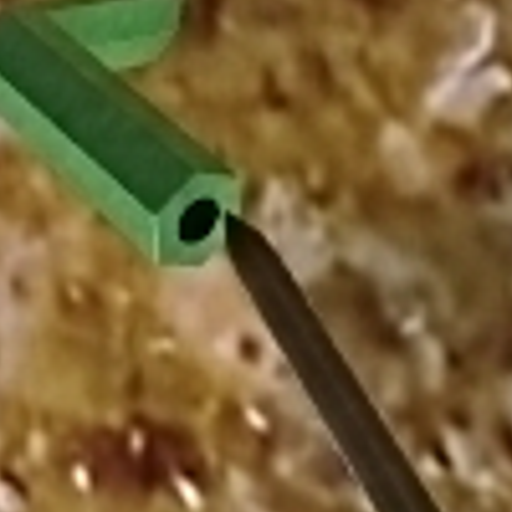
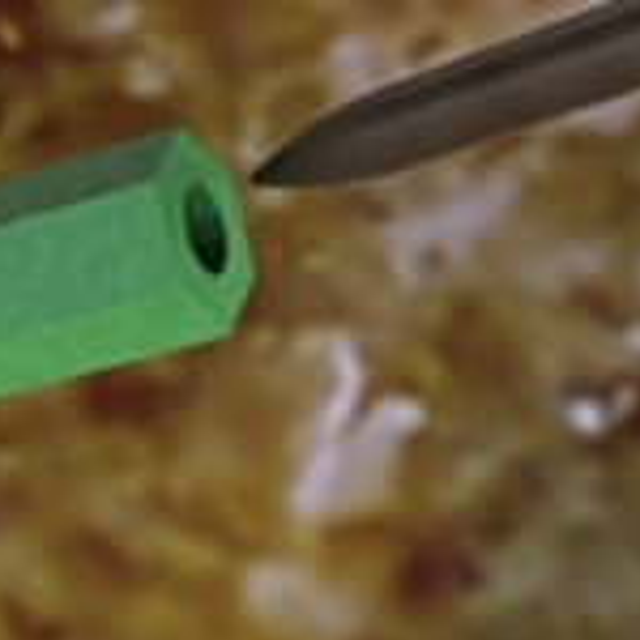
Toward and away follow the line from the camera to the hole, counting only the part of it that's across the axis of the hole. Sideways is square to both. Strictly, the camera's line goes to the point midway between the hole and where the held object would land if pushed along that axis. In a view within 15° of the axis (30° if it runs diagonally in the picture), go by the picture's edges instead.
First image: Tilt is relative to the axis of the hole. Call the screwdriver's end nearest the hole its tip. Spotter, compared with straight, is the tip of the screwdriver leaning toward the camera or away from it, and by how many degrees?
Away from the camera, 11°
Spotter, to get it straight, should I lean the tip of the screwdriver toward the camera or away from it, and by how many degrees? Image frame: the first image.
Toward the camera, 11°
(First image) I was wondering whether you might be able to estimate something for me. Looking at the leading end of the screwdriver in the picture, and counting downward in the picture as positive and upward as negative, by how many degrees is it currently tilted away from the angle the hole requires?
-12°
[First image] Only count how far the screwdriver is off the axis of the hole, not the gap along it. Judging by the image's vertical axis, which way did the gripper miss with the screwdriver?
Up
